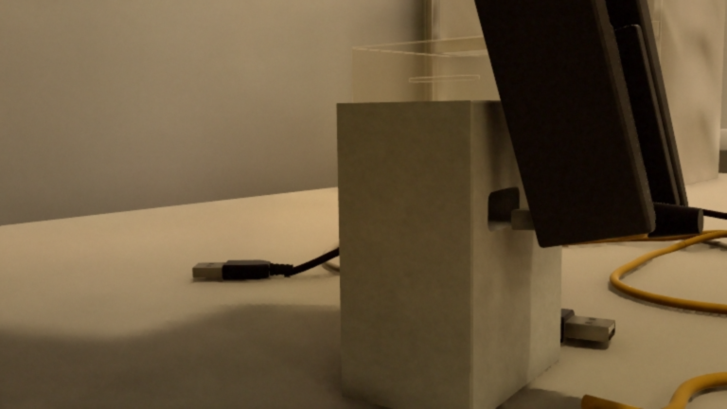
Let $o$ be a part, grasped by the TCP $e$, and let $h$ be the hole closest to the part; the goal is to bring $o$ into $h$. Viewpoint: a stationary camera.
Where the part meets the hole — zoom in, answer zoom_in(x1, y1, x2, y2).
zoom_in(417, 70, 727, 380)
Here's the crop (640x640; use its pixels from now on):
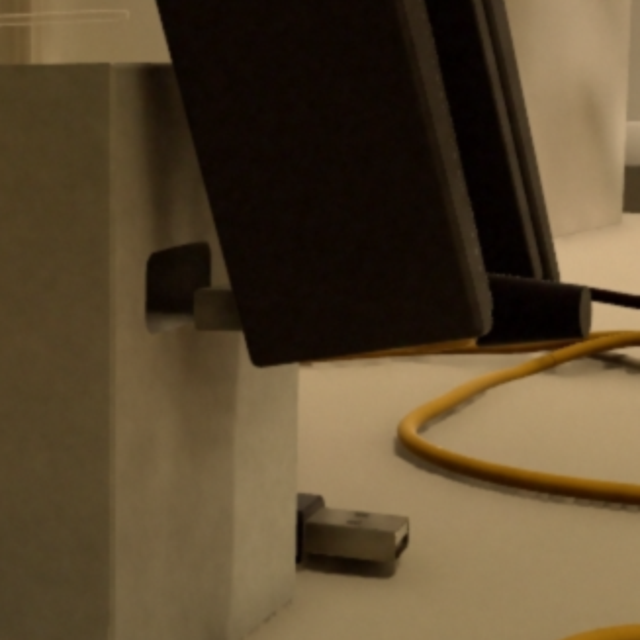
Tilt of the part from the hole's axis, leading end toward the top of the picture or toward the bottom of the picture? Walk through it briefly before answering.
Leading end at [216, 305]
30 mm back along its center line: [491, 310]
If it were straight, that would be at [493, 324]
The difference has a component of 13.8 px toward the top of the picture
At about 9.82 px/mm, that's 13.8 / 9.82 = 1.4 mm
Its back end leans asin(1.4 / 30) = 3° that way, so its leading end points toward the bottom of the picture
So: Down
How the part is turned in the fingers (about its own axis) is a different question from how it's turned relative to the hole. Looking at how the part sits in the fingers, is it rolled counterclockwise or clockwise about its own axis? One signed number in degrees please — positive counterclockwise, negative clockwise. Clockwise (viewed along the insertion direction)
-6
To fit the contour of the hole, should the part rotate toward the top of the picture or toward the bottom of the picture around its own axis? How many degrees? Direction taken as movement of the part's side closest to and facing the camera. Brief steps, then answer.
Across its leading end, its midline runs from [215, 285] to [216, 325]
Matched to the hole, that would run from [215, 285] to [217, 325]
So it's rolled about 2° toward the top of the picture
So: 2 deg down
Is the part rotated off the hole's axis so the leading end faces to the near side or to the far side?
Far side
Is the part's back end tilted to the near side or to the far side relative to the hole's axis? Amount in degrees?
2 deg to the near side
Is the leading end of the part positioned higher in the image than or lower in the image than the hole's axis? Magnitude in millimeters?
1.9 mm lower
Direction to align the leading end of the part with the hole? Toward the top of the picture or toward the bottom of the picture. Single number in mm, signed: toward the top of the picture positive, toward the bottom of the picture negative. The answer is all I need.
1.9
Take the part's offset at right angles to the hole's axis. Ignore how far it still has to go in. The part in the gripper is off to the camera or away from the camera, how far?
Away from the camera, 5.6 mm.
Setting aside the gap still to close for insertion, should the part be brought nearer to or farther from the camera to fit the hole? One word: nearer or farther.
nearer
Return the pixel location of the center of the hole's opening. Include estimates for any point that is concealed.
[179, 286]
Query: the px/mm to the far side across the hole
3.7
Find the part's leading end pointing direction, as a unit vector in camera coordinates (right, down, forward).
[-0.81, -0.01, 0.59]
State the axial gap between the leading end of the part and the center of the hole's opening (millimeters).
2.2
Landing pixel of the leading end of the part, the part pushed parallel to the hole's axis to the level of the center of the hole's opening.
[198, 304]
